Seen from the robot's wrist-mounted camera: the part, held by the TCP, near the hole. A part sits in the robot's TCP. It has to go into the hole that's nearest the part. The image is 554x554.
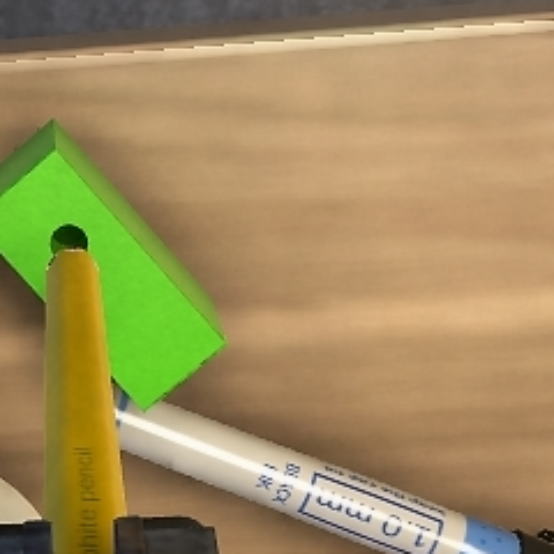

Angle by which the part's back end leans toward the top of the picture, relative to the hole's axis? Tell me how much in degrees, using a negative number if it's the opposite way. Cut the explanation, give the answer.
1

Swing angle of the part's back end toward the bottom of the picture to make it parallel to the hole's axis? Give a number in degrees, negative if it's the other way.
1

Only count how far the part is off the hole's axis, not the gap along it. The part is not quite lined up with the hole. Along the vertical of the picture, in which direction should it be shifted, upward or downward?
Downward

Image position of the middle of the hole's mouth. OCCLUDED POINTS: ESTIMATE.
[68, 243]

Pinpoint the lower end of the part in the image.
[71, 248]

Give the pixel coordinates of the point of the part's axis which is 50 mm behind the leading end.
[75, 336]

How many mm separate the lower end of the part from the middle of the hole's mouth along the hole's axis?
Can't tell exactly from nearly end-on: roughly 2 to 32 mm. A look from the side would help.

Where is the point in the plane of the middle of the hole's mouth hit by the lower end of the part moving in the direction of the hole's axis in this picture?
[68, 211]
